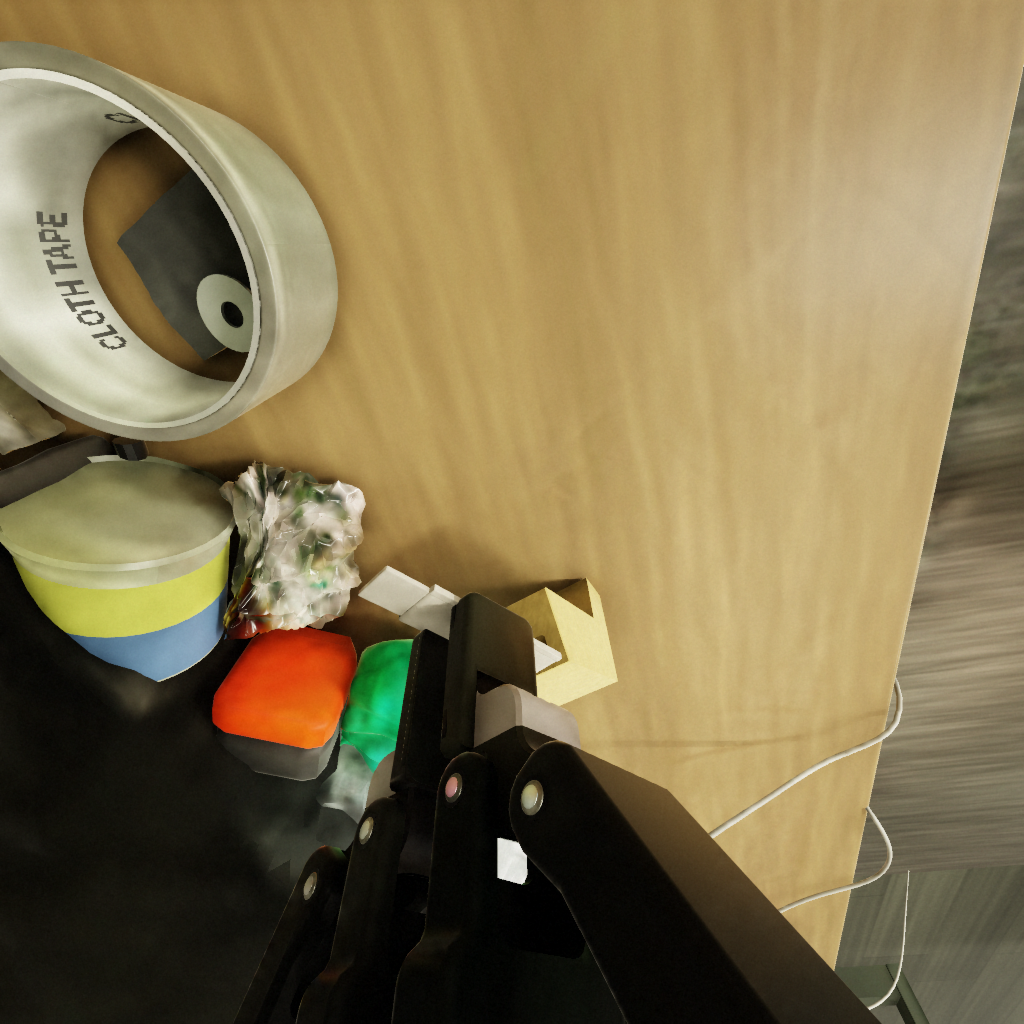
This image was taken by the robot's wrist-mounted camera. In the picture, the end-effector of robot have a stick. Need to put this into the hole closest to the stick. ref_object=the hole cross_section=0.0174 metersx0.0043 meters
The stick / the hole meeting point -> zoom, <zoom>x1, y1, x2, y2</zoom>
<zoom>310, 420, 720, 830</zoom>
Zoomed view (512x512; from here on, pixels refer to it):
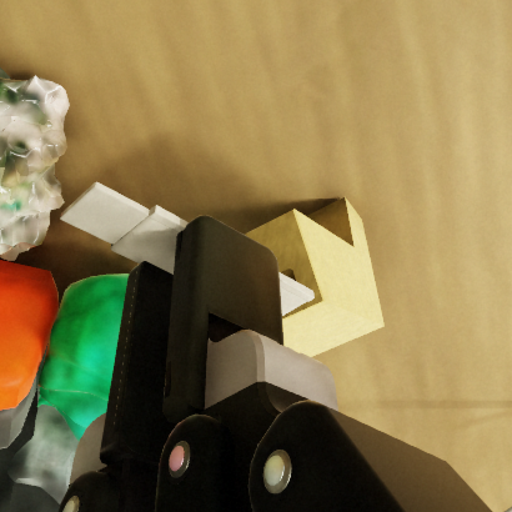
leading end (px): [290, 308]
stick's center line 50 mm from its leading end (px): [104, 213]
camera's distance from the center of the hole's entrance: 16.5 cm
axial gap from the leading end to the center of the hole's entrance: 14.6 mm
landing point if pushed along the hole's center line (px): [316, 318]
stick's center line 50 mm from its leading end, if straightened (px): [152, 260]
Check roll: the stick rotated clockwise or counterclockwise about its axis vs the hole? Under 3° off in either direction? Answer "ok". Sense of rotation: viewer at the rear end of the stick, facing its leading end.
ok
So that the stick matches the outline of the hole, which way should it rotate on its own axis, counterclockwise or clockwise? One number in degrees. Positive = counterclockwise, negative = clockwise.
+2
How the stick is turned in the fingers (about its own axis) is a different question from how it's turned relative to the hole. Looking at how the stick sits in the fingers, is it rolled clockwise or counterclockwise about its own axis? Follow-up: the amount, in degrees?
counterclockwise, 1°
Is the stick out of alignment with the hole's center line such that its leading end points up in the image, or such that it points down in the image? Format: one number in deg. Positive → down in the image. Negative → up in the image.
+5
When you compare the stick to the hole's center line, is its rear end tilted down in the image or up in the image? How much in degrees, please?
up, 5°
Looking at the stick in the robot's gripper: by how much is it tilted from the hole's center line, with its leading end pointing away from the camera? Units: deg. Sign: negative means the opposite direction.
-22
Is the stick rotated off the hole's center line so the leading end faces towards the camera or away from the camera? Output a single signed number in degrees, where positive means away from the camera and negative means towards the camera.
-22
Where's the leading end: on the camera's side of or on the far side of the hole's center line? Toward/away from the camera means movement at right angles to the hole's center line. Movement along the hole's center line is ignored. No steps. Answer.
camera's side
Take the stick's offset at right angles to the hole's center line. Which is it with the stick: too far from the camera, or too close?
Too close to the camera, 16.3 mm.
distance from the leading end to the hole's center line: 16.5 mm
